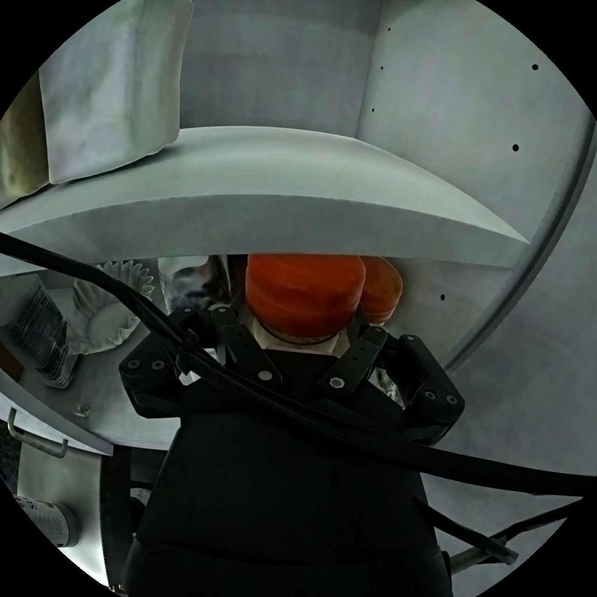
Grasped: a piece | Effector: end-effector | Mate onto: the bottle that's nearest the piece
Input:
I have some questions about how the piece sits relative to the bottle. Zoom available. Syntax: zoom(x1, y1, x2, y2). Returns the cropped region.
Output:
zoom(180, 230, 370, 420)
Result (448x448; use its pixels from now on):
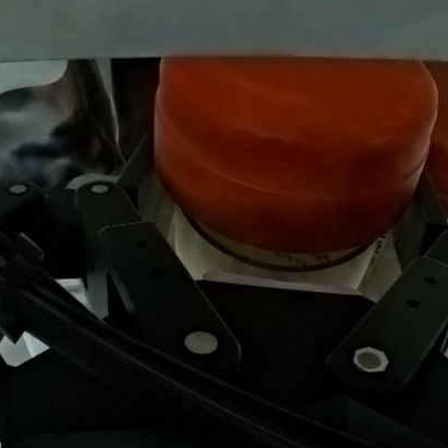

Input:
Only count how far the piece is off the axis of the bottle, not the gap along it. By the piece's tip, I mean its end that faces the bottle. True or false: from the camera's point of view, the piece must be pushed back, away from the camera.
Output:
True

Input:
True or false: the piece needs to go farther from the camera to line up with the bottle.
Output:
True

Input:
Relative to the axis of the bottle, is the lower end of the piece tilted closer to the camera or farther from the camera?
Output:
closer

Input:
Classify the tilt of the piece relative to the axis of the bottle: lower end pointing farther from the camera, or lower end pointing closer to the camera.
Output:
closer
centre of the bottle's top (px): (282, 180)
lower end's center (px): (285, 157)
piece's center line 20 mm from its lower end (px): (296, 97)
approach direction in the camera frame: [-0.13, 0.71, 0.69]
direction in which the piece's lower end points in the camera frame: [-0.14, 0.79, 0.60]
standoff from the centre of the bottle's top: 16.3 mm
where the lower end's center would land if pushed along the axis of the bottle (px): (278, 196)
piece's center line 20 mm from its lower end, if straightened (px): (295, 102)
